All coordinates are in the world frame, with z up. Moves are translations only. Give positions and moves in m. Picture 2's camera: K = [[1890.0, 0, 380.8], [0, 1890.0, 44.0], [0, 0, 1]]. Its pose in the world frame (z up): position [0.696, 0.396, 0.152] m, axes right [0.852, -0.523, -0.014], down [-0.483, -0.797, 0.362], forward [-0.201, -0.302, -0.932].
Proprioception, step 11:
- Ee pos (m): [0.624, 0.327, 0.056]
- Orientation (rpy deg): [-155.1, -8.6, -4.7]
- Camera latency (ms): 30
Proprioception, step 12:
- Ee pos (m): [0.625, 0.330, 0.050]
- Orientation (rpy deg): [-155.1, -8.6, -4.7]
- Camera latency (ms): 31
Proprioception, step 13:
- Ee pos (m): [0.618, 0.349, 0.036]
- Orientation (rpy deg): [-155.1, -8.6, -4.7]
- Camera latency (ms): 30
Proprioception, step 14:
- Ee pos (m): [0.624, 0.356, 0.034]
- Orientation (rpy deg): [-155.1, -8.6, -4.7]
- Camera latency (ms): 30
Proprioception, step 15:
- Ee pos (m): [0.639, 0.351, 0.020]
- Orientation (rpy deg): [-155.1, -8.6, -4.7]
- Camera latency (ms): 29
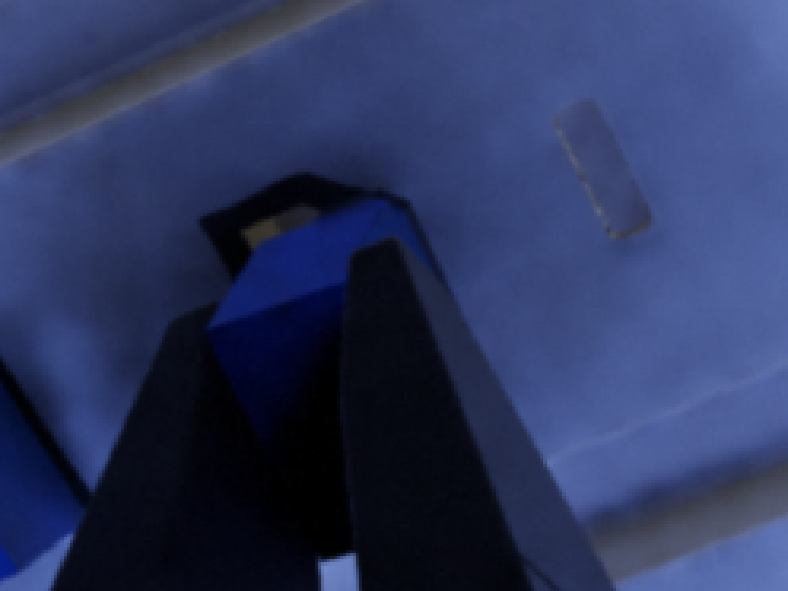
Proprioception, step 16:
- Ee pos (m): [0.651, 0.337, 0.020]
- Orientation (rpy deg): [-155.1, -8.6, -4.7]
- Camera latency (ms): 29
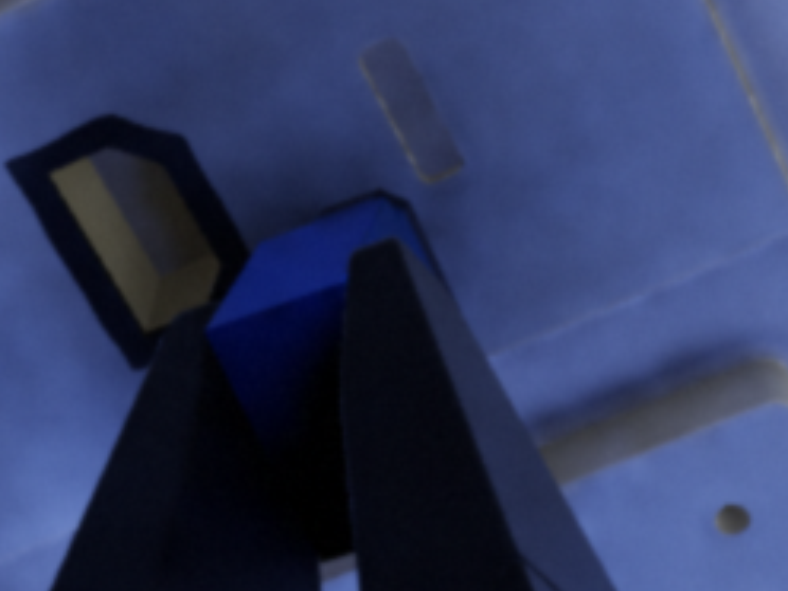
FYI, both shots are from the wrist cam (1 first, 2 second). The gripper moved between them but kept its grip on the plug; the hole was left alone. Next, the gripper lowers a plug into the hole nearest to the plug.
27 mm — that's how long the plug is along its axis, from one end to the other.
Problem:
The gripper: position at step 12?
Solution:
[0.625, 0.330, 0.050]
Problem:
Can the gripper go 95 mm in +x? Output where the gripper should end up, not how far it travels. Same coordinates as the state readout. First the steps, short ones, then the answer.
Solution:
Now at [0.651, 0.337, 0.020]
Move by [0.095, 0.000, 0.000]
x: 0.651 + 0.095 = 0.746
y: 0.337 + 0.000 = 0.337
z: 0.020 + 0.000 = 0.020
So: [0.746, 0.337, 0.020]
